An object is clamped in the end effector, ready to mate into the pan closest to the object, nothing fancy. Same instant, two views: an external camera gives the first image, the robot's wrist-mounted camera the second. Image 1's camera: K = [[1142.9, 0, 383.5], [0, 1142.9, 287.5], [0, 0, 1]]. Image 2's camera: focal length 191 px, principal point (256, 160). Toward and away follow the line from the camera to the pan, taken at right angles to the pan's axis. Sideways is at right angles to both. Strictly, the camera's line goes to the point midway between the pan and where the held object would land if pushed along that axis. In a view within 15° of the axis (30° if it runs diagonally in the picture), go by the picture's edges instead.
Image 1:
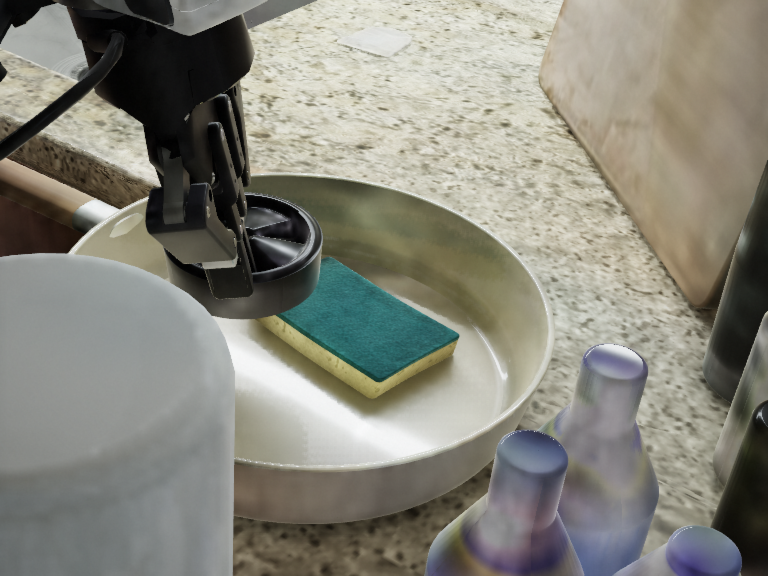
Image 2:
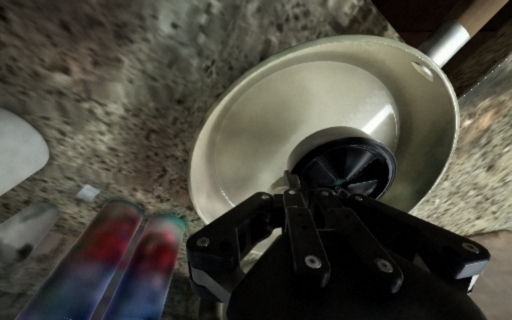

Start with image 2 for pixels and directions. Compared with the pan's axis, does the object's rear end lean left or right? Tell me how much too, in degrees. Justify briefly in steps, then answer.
Leading end at (330, 166)
20 mm back along its center line: (339, 179)
If it were straight, that would be at (339, 179)
The difference has a component of 0.0 px left
At about 1.19 px/mm, that's 0.0 / 1.19 = 0.0 mm
Its rear end leans asin(0.0 / 20) = 0° that way
=> 0°
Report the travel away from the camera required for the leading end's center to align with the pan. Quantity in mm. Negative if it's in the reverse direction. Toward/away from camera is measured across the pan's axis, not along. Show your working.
Image 2: leading end at (330, 166), pan at (319, 187)
Image 1: leading end at (244, 272), pan at (306, 295)
Let g be the gap along the axis, d the offset away from image 2's camera, and s the offset to the right in image 2
s ≈ 21.1 mm
In image 2 it looks -13.4 mm out along the axis: 0.73 g + 0.69 d - 0.04 s = -13.4
In image 1 it looks -36.4 mm across the axis (right is positive): 0.85 d - 0.52 s = -36.4
Solving: g = 11.1 mm, d = -29.9 mm
=> 29.9
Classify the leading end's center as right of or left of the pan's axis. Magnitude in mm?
Right, 21.1 mm
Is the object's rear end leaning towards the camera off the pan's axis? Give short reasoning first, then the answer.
Leading end at (330, 166)
20 mm back along its center line: (339, 179)
If it were straight, that would be at (339, 179)
The difference has a component of 0.6 px towards the camera
At about 0.8 px/mm, that's 0.6 / 0.8 = 0.7 mm
Its rear end leans asin(0.7 / 20) = 2° that way, so its leading end points away from the camera
=> Yes
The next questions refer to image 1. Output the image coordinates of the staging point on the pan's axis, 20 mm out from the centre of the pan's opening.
(308, 266)
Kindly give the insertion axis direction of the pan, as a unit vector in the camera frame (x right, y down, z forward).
[-0.09, 0.82, 0.57]
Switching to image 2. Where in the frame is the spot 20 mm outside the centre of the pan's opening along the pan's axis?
(325, 200)
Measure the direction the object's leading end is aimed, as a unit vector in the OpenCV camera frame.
[-0.05, -0.52, 0.85]
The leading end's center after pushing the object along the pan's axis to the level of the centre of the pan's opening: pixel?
(326, 160)
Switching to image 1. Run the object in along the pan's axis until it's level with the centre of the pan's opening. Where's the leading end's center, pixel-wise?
(243, 288)
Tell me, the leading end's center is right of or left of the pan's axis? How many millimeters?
Left, 36.3 mm
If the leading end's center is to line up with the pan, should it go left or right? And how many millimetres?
Right, 36.3 mm
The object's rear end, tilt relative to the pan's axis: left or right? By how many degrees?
Left, 2°
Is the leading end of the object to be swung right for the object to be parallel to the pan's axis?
No
